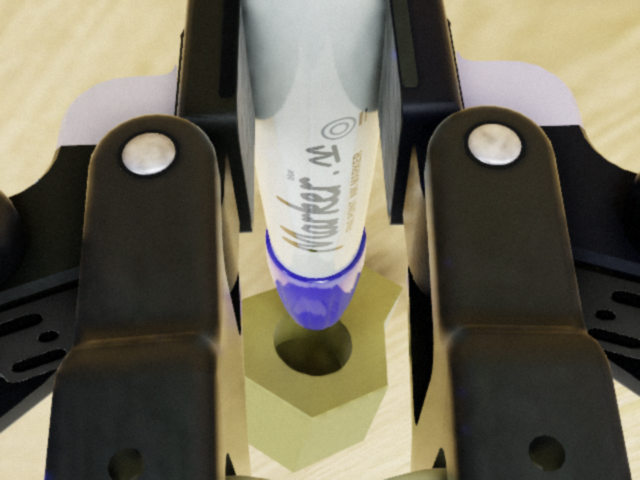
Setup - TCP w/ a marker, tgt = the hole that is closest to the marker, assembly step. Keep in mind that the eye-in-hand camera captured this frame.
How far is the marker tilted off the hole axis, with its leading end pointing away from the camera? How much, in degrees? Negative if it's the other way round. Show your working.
If it were straight, the marker would be seen about 38° from end-on
It's seen about 18° from end-on
Its back end leans 38 - 18 = 20° closer to the camera, so its leading end points farther from the camera
Answer: 20

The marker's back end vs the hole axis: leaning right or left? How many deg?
5 deg left

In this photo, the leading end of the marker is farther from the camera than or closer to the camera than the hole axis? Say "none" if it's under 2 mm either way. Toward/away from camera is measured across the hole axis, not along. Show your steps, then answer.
Leading end at [316, 302], hole at [313, 341]
Gap along the axis ≈ 5.2 mm
Pushed straight in, it lands at [312, 314]
Its miss has a component of 25.7 px farther from the camera
Scale that way ≈ 3.09 px/mm
Offset = 25.7 / 3.09 = 8.3 mm
Answer: farther
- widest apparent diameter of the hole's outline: 81 px
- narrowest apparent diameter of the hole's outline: 65 px
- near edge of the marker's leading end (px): [309, 330]
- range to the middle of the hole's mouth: 20.1 cm
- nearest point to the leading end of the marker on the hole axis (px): [316, 329]
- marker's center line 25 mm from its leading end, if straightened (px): [334, 239]
